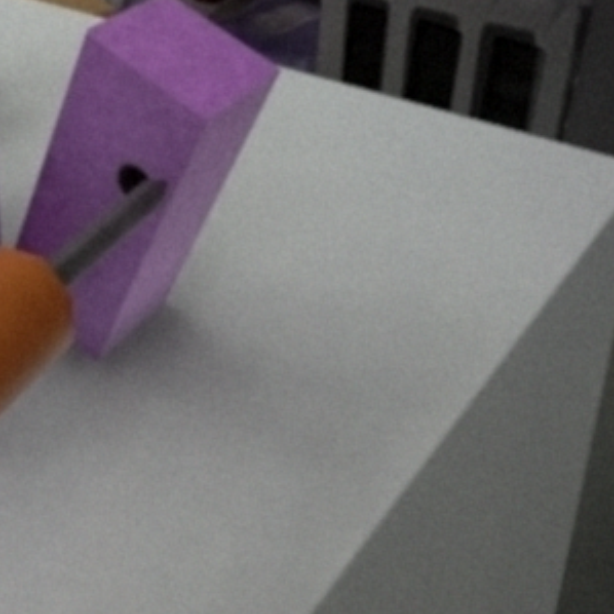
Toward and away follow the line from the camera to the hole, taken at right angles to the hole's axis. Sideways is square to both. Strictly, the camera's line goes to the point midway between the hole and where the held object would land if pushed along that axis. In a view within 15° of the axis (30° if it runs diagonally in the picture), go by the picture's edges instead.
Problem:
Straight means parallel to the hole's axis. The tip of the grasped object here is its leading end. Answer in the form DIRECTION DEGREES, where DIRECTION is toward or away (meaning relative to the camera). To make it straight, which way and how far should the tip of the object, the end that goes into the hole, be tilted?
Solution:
toward 11
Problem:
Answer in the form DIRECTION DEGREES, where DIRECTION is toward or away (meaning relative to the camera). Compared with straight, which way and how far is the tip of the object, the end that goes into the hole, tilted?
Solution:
away 11
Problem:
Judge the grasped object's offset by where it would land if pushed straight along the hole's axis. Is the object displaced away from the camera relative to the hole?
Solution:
No
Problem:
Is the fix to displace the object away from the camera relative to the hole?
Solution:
Yes
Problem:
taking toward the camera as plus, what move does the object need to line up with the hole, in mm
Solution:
-7.9 mm
